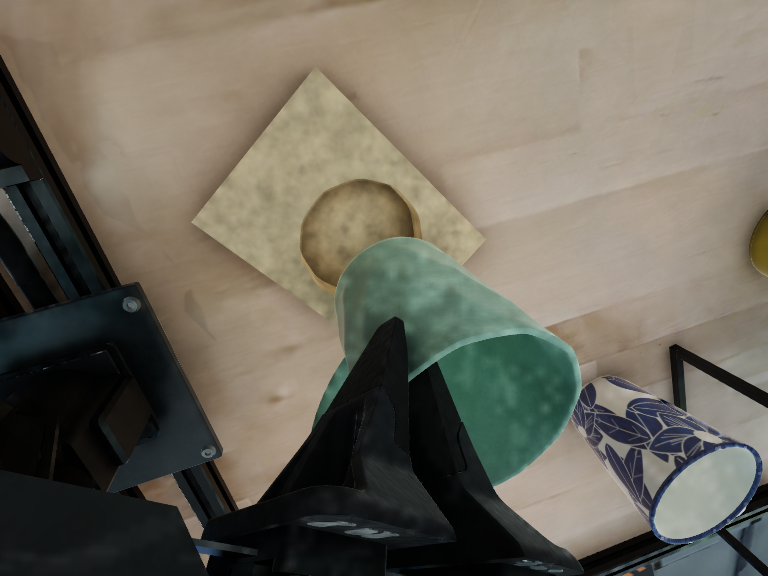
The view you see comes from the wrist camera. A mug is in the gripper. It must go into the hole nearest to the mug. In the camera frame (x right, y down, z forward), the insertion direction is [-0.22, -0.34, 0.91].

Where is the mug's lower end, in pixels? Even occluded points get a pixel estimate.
(394, 292)
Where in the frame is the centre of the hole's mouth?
(362, 243)
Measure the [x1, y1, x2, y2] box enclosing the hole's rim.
[300, 178, 422, 300]
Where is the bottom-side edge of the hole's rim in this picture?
(363, 301)
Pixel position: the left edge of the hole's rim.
(299, 246)
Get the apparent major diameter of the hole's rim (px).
124 px
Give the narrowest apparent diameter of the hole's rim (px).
120 px
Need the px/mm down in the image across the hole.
1.7
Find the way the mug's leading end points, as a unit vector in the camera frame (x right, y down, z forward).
[-0.29, -0.48, 0.83]
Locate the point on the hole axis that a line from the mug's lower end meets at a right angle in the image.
(369, 252)
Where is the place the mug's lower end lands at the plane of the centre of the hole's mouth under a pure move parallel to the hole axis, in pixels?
(386, 281)
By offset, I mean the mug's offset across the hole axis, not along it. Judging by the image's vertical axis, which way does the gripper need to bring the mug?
Up
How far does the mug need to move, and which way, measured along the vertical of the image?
25 mm toward the top
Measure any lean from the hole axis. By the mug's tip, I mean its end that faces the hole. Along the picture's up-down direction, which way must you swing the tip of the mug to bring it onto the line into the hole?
Downward
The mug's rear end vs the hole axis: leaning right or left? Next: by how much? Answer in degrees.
right, 4 deg
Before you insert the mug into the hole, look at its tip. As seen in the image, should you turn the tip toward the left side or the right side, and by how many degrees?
The right side, 4 degrees
